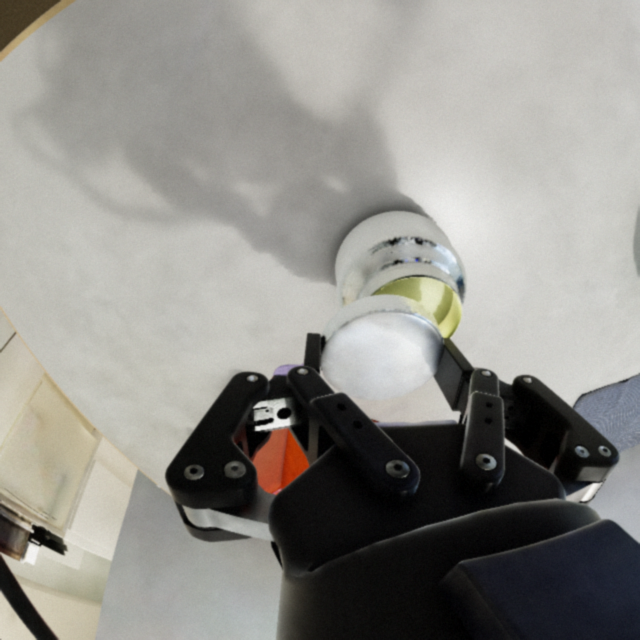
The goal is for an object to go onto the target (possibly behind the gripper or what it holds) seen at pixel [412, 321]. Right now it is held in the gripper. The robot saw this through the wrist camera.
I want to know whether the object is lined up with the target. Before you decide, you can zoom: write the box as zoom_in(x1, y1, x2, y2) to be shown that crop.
zoom_in(270, 230, 530, 490)
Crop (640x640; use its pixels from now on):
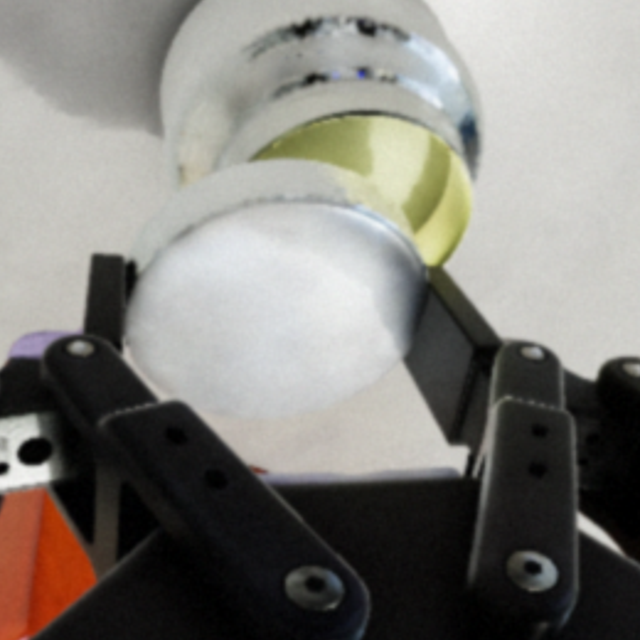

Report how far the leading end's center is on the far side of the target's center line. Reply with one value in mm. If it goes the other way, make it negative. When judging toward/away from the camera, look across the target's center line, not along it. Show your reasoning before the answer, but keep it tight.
Leading end at (272, 283), target at (350, 225)
Gap along the axis ≈ 9.3 mm
Pushed straight on, it lands at (267, 254)
Its miss has a component of 10.1 px farther from the camera
Scale that way ≈ 3.39 px/mm
Offset = 10.1 / 3.39 = 3.0 mm
=> 3.0

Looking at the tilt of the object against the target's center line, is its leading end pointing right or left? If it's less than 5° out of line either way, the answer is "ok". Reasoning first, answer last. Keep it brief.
Leading end at (272, 283)
10 mm back along its center line: (277, 315)
If it were straight, that would be at (277, 316)
The difference has a component of 1.0 px right
At about 4.86 px/mm, that's 1.0 / 4.86 = 0.2 mm
Its tail end leans asin(0.2 / 10) = 1° that way, so its leading end points left
=> ok

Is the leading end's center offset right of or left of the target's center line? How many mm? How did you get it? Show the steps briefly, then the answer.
Leading end at (272, 283), target at (350, 225)
Gap along the axis ≈ 9.3 mm
Pushed straight on, it lands at (267, 254)
Its miss has a component of 87.0 px left
Scale that way ≈ 4.51 px/mm
Offset = 87.0 / 4.51 = 19.3 mm
=> left, 19.3 mm

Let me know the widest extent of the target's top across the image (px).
260 px

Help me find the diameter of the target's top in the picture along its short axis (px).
199 px

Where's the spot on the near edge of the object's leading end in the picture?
(238, 163)

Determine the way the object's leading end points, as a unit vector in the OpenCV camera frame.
[0.02, -0.61, 0.79]

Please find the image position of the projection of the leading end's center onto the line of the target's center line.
(358, 253)
